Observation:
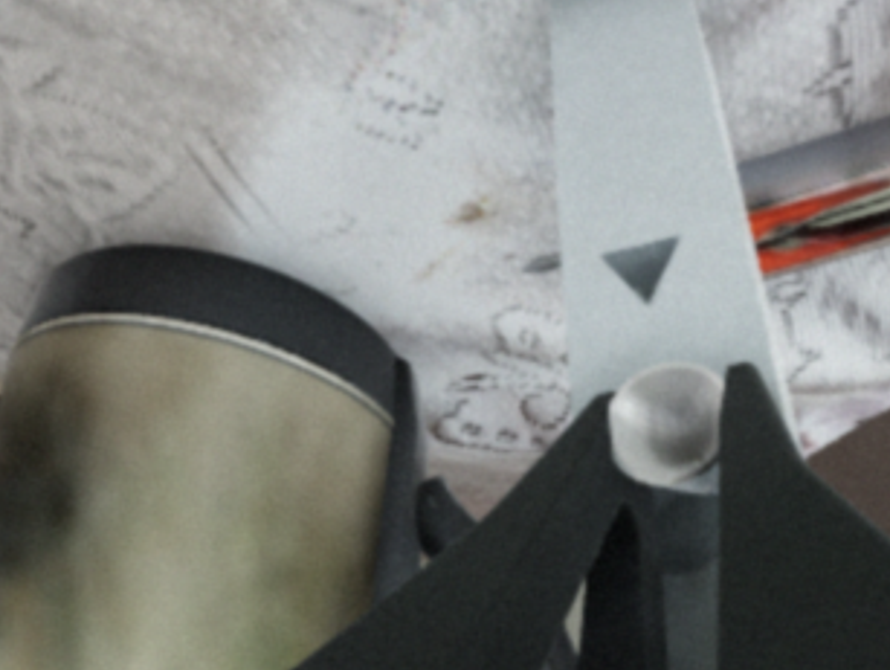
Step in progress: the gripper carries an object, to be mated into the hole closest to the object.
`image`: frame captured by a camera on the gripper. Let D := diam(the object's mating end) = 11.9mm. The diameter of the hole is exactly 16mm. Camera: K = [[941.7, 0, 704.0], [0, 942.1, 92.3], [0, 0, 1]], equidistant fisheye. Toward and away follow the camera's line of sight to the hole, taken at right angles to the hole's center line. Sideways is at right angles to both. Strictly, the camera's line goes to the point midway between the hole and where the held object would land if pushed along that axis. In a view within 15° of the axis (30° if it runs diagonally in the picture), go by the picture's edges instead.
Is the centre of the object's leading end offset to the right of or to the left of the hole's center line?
right
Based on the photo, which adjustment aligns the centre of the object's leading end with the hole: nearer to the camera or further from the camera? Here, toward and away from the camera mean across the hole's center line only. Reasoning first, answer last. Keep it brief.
Leading end at (704, 474), hole at (678, 517)
Gap along the axis ≈ 0.6 mm
Pushed straight in, it lands at (705, 475)
Its miss has a component of 21.5 px further from the camera
Scale that way ≈ 6.74 px/mm
Offset = 21.5 / 6.74 = 3.2 mm
=> nearer
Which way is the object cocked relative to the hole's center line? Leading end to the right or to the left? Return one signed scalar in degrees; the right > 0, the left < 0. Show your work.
Leading end at (704, 474)
10 mm back along its center line: (687, 447)
If it were straight, that would be at (688, 444)
The difference has a component of 1.9 px to the left
At about 8.02 px/mm, that's 1.9 / 8.02 = 0.2 mm
Its back end leans asin(0.2 / 10) = 1° that way, so its leading end points to the right
=> 1
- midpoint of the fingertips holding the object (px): (687, 412)
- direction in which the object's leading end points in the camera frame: [0.21, 0.67, 0.71]
